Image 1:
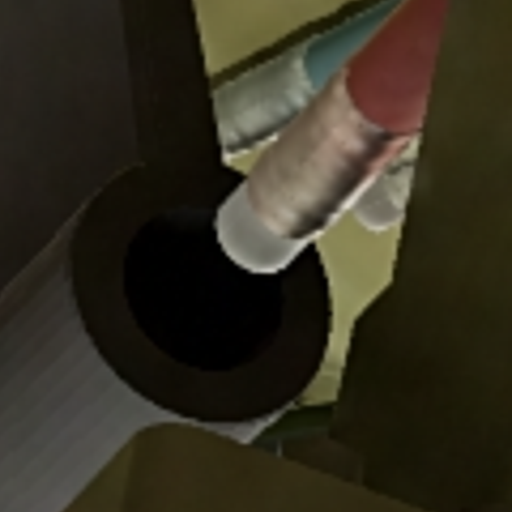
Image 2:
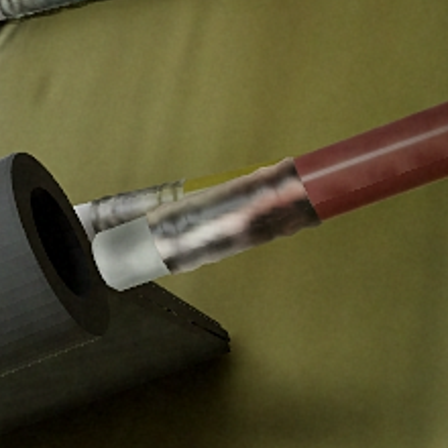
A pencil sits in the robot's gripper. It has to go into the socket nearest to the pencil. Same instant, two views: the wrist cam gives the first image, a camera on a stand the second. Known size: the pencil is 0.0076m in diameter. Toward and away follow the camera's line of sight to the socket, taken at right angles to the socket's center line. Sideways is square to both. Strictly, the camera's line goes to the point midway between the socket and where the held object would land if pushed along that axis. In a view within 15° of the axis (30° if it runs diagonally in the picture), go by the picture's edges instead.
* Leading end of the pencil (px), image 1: [251, 238]
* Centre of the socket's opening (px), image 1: [204, 287]
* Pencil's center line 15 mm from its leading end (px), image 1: [339, 143]
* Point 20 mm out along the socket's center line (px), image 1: [321, 176]
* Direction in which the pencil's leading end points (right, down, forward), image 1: [-0.49, 0.57, 0.66]
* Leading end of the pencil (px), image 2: [102, 264]
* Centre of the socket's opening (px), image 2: [61, 241]
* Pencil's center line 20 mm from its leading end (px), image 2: [280, 200]
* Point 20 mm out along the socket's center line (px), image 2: [231, 169]
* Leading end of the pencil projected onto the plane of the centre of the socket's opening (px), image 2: [80, 273]
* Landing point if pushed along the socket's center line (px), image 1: [236, 252]
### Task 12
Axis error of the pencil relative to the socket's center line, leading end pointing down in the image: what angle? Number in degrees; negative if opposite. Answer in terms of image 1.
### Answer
2
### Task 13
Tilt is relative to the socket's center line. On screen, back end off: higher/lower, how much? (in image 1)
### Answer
Higher, 2°
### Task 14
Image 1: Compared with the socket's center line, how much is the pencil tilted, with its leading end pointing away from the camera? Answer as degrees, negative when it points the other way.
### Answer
-3
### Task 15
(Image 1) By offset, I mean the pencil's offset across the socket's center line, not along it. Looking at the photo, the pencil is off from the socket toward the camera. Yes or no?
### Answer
No
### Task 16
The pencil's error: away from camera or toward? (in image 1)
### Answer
Away from the camera.
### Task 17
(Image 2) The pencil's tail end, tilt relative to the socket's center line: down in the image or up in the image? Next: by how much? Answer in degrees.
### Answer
2 degrees down
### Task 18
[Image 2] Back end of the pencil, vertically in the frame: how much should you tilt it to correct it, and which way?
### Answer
2°, up
